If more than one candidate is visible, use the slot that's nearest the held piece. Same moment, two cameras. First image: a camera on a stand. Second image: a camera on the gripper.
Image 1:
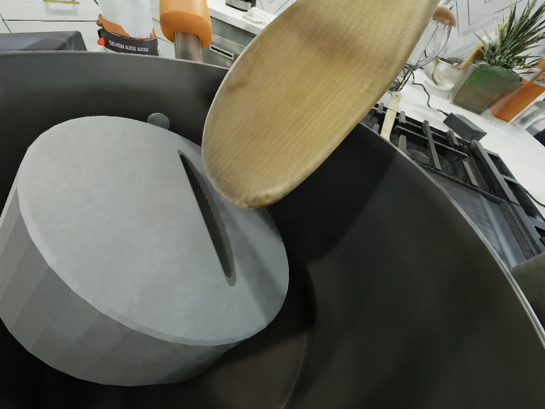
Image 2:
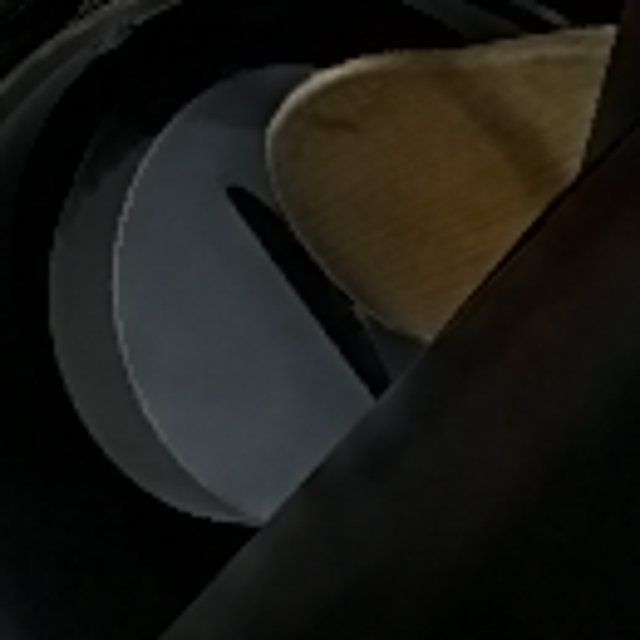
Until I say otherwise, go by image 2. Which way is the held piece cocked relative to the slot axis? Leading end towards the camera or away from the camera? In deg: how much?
1 deg away

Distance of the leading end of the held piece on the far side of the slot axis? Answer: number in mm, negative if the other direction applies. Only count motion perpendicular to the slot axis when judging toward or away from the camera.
-2.1

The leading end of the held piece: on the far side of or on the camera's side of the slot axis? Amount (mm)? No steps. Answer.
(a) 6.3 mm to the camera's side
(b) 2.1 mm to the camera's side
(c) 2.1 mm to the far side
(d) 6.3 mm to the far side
b

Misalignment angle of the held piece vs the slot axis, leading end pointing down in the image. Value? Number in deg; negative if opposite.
+8
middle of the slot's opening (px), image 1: [208, 206]
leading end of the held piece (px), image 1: [214, 184]
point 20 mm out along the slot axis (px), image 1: [241, 172]
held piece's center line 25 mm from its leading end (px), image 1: [254, 137]
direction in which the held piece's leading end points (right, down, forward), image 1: [-0.67, 0.70, 0.24]
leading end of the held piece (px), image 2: [322, 255]
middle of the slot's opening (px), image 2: [321, 295]
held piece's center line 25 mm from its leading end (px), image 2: [394, 225]
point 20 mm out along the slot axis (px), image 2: [381, 289]
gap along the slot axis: 5.3 mm
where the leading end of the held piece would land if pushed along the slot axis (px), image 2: [307, 257]
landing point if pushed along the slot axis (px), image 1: [207, 193]

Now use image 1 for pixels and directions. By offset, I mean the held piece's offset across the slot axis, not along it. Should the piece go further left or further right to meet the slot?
right
